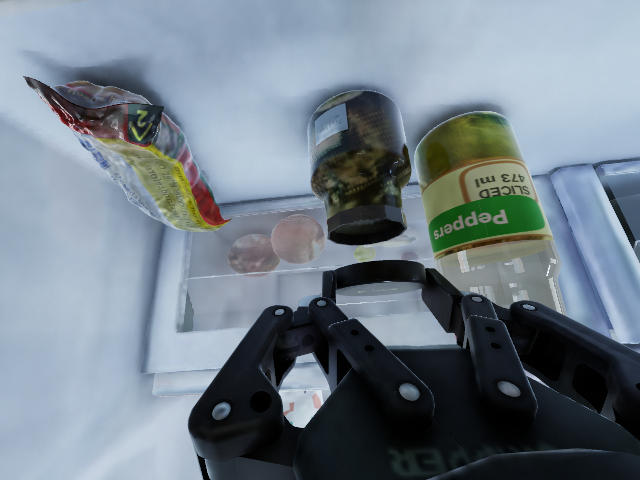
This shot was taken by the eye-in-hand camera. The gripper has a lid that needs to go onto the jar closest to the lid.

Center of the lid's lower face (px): [375, 271]
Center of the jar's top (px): [366, 233]
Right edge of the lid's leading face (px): [423, 267]
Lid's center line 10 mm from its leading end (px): [377, 287]
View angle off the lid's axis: 78°
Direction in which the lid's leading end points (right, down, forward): [-0.04, -0.94, 0.33]
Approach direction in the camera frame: [-0.06, -0.95, 0.31]
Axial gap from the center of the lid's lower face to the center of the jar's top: 24.8 mm
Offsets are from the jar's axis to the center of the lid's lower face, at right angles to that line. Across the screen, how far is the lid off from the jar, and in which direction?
3.1 mm to the right
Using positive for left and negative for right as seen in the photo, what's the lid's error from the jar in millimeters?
-3.1 mm
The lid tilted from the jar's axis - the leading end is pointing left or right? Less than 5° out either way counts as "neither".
neither
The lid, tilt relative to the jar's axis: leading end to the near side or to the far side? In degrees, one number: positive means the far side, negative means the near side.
1
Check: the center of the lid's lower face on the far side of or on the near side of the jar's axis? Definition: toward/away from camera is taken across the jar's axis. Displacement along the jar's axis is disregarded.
Far side
